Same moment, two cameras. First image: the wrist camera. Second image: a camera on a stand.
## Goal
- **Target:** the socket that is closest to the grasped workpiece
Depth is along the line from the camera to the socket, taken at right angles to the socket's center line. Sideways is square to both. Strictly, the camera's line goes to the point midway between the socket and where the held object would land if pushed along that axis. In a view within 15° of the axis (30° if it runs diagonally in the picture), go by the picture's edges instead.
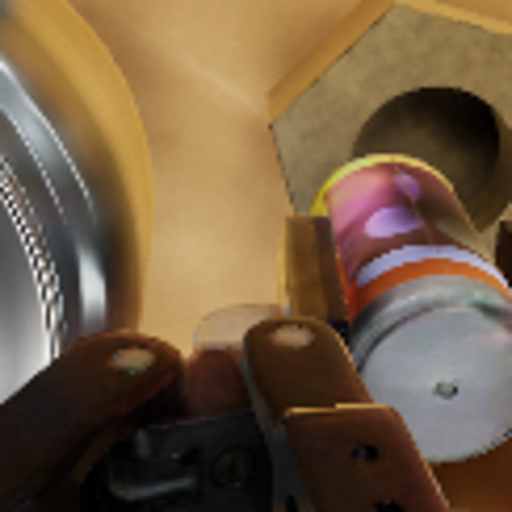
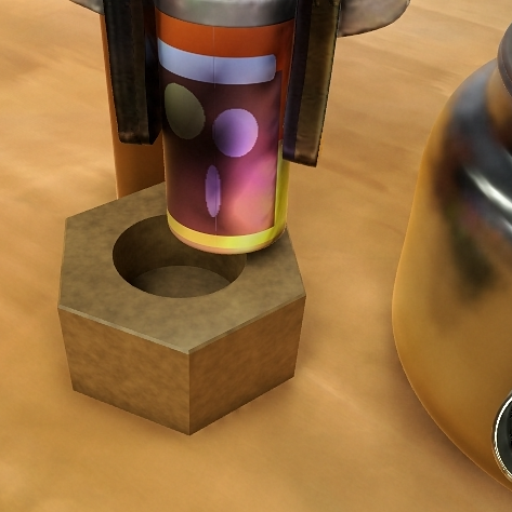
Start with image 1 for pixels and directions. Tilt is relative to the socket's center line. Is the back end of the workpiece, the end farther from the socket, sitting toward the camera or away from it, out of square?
Away from it

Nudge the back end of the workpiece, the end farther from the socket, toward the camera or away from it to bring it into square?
Toward the camera

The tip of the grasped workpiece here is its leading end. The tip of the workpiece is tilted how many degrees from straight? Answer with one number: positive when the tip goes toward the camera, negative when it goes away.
+5°

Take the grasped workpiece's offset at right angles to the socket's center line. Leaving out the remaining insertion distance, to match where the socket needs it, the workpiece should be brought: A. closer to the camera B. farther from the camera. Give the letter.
A

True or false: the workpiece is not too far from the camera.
False

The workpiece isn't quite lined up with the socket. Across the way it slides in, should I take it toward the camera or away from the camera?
toward

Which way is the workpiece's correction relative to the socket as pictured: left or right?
Right

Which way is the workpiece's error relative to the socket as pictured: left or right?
Left

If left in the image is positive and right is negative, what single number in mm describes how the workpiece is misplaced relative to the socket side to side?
+12 mm
